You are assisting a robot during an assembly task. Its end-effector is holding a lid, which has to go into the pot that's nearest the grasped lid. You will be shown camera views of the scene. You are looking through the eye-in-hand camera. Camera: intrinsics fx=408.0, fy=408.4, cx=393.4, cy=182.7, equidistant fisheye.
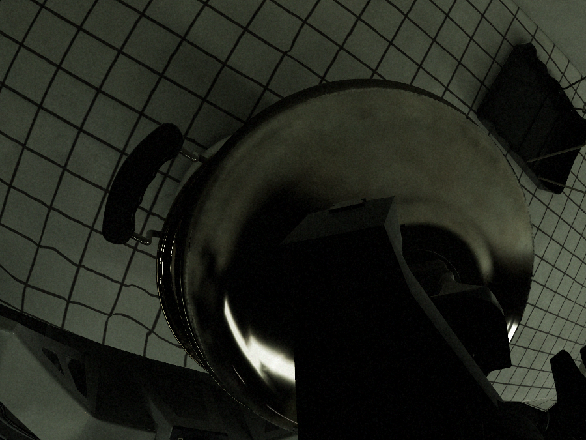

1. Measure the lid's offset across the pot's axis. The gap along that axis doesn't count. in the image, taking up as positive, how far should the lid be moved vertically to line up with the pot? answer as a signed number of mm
-29.9 mm
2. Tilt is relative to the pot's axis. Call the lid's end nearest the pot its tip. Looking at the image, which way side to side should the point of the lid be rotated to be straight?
Left
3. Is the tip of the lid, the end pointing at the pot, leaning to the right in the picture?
Yes
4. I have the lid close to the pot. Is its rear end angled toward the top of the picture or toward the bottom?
Top
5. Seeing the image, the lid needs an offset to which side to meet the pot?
The left
